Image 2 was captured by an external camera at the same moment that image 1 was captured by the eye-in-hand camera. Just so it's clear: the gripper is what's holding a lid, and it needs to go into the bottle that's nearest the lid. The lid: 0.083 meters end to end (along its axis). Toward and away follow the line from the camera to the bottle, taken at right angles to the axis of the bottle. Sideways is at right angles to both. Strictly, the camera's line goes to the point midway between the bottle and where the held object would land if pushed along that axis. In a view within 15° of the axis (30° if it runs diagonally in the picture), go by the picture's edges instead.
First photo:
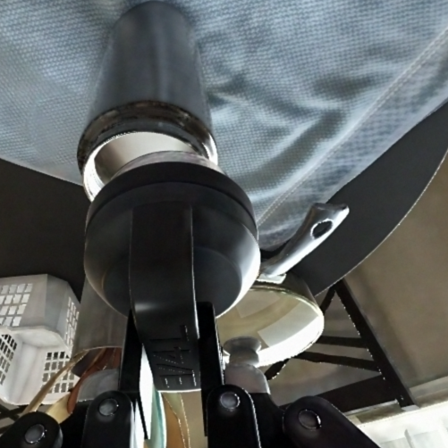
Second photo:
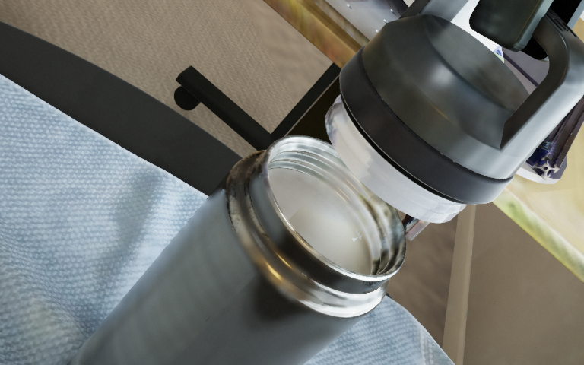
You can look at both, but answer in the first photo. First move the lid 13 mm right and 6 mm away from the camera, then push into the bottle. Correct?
Not yet. That move goes the wrong way. Swing the lid's back end 5° away from the camera, pivoting on its leading end. Move the lid 13 mm left and 6 mm away from the camera. Then push it straight in.
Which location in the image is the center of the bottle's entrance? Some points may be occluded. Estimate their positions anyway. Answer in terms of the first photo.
[146, 184]
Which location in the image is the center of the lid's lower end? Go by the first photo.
[170, 206]
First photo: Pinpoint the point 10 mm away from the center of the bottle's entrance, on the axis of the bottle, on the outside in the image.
[146, 196]
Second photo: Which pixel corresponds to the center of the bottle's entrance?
[339, 202]
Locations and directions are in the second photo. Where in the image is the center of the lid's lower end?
[392, 160]
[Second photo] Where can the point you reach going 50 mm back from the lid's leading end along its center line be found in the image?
[474, 69]
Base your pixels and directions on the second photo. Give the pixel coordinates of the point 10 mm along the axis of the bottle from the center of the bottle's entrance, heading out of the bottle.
[354, 188]
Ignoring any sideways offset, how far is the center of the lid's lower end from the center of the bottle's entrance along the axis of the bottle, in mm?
24 mm
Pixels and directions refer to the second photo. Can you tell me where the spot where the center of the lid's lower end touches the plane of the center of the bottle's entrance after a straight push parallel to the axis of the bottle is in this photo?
[356, 194]
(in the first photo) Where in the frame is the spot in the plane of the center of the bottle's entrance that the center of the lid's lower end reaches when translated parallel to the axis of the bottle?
[169, 176]
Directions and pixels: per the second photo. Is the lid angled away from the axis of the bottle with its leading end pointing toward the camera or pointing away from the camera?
toward
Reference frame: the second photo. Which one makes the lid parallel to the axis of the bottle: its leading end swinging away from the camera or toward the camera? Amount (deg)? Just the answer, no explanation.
away, 2°
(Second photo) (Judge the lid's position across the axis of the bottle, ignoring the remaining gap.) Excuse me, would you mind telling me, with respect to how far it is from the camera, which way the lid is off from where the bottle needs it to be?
Too far from the camera
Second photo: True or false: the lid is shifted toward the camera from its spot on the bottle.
False
